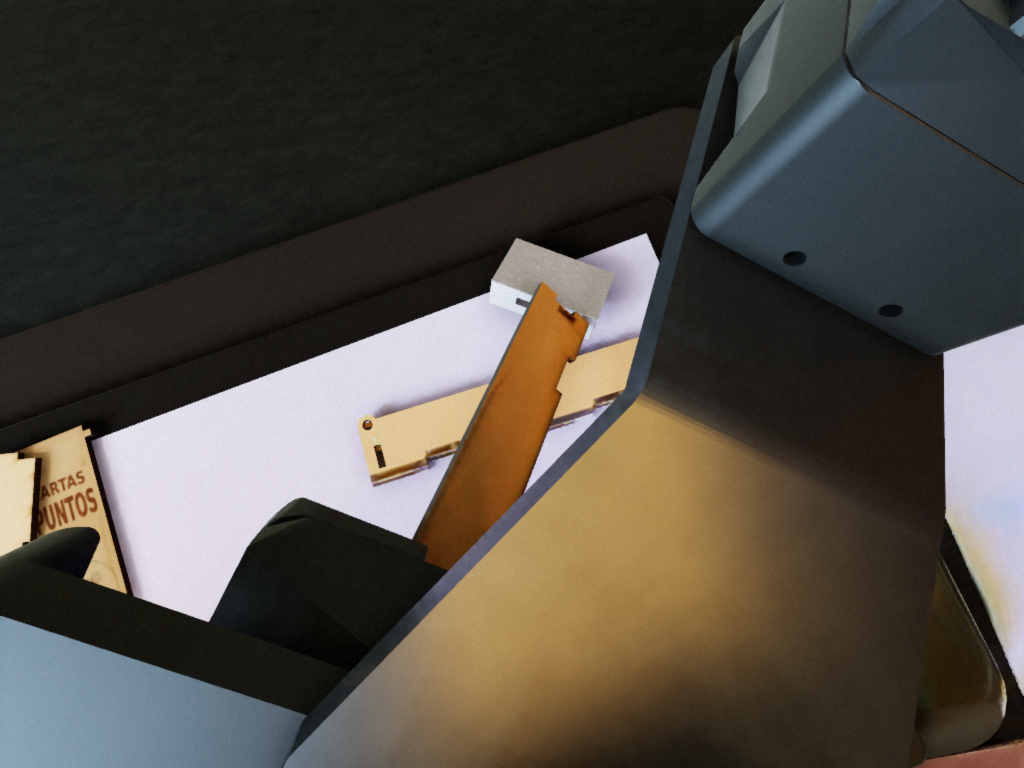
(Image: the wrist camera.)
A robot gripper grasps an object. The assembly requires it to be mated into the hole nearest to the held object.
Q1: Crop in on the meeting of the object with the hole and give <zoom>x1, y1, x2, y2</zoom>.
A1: <zoom>420, 210, 690, 480</zoom>
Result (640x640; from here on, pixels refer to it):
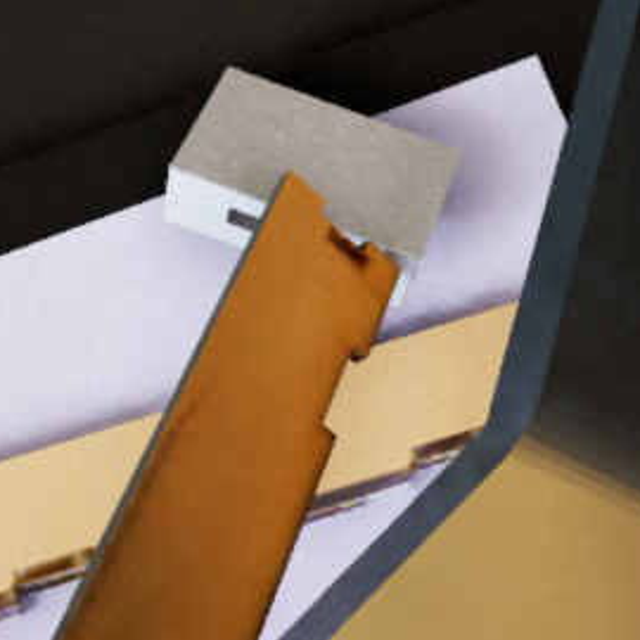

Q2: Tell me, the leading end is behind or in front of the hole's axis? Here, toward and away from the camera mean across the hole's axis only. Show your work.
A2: Leading end at (341, 223), hole at (298, 241)
Gap along the axis ≈ 2.7 mm
Pushed straight in, it lands at (346, 213)
Its miss has a component of 45.5 px toward the viewer
Scale that way ≈ 4.22 px/mm
Offset = 45.5 / 4.22 = 10.8 mm
Answer: in front

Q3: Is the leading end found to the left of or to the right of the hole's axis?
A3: right

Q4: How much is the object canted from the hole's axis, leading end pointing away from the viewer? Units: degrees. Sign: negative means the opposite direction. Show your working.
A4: If it were straight, the object would be seen about 45° from end-on
It's seen about 47° from end-on
Its back end leans 47 - 45 = 2° away from the viewer, so its leading end points toward the viewer
Answer: -2

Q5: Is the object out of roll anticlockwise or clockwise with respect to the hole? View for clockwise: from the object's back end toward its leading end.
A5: clockwise

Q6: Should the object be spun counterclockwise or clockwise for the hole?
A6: Counterclockwise
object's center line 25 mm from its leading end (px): (293, 334)
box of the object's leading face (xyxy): [279, 169, 402, 275]
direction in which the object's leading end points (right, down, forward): [0.35, -0.76, 0.54]
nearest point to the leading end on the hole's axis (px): (293, 251)
